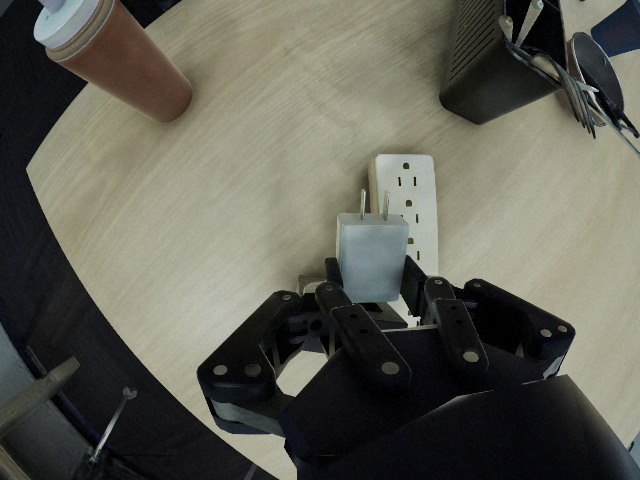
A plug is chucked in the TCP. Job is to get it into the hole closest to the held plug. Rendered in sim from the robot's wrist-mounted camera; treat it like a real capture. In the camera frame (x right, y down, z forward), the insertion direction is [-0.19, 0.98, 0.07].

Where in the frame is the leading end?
[366, 293]

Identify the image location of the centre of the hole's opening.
[350, 303]

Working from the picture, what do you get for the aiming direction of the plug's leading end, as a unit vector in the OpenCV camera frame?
[-0.02, 0.92, 0.38]

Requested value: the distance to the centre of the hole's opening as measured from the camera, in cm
18.1 cm

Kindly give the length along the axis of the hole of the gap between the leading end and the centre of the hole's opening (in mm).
8.7

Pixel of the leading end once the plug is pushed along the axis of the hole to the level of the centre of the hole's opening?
[363, 307]

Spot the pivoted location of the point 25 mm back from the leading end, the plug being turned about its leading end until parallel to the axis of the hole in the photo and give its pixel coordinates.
[374, 254]

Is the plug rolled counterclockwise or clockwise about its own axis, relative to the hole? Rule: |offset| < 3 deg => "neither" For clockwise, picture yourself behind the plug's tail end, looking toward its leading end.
neither

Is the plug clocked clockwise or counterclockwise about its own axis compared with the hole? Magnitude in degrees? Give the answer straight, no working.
1 deg counterclockwise

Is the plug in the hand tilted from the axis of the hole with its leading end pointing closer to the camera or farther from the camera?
Farther

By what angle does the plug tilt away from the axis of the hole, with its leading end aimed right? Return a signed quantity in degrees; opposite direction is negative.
+5

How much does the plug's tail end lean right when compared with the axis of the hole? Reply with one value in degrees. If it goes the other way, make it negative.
-5

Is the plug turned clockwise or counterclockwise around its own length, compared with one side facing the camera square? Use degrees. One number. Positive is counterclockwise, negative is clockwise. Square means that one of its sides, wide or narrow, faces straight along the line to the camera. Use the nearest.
+15

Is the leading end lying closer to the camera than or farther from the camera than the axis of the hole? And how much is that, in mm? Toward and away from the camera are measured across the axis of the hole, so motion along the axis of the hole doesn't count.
Can't tell exactly from this view: probably between 8.0 mm closer and 2.0 mm farther. A closer look or another angle would help.
